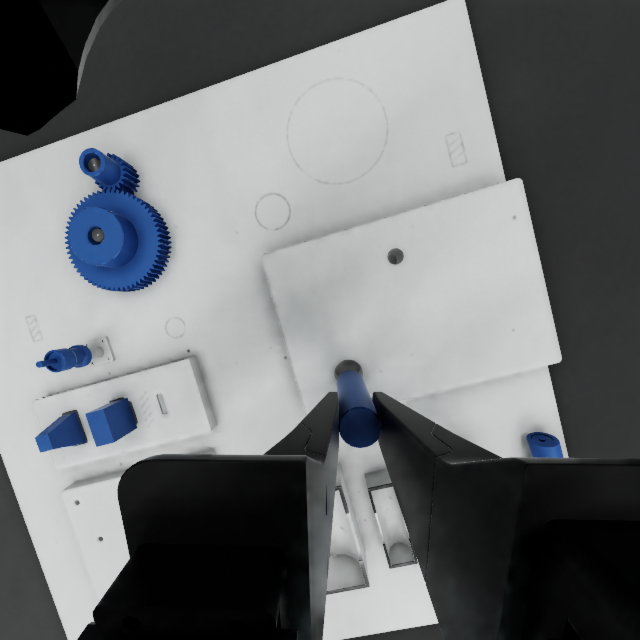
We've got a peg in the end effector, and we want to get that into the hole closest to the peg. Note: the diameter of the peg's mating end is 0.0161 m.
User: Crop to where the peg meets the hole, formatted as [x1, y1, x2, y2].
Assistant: [270, 350, 390, 470]
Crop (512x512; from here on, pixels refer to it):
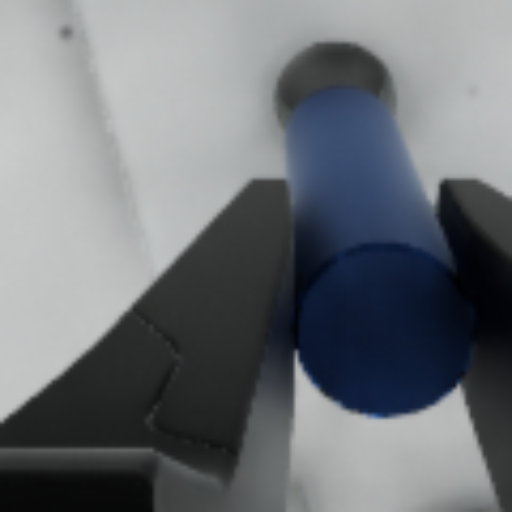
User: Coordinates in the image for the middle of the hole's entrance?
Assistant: [335, 101]
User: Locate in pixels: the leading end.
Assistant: [341, 140]
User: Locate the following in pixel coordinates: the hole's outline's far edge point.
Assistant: [348, 159]
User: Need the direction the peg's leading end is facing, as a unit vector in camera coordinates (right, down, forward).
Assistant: [0.05, -0.06, 1.00]
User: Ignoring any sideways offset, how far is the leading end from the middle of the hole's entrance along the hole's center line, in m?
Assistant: 0.0025 m
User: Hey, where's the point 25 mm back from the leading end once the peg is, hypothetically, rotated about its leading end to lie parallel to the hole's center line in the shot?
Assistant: [358, 216]
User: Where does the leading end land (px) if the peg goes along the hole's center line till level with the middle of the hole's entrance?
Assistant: [340, 134]
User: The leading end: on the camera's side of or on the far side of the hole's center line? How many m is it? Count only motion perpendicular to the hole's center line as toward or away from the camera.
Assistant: 0.0049 m to the far side
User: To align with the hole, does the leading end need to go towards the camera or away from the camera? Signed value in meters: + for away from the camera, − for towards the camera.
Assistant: -0.0049
